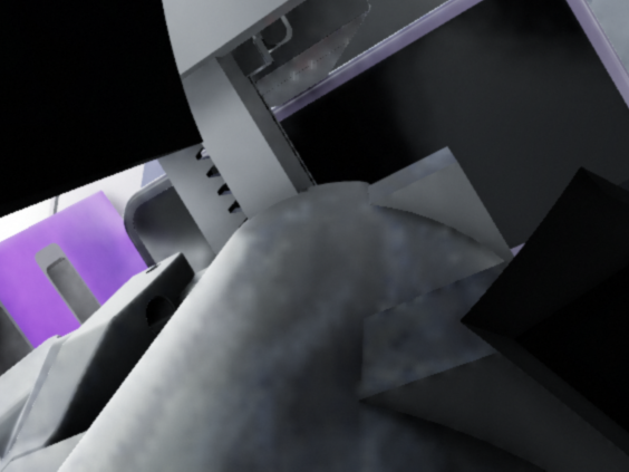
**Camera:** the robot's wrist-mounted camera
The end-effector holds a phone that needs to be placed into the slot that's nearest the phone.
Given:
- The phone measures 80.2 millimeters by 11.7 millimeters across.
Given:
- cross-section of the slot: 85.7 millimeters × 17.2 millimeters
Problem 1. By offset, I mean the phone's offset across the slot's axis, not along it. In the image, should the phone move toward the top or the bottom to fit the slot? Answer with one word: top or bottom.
bottom
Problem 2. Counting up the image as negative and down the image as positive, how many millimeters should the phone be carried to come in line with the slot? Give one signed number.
+7.7 mm
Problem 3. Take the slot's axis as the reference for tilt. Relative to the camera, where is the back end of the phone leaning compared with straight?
Toward the camera
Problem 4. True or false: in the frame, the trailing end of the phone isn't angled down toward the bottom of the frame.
False
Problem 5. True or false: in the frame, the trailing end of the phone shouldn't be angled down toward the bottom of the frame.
True
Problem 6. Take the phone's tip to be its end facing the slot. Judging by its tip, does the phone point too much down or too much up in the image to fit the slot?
up
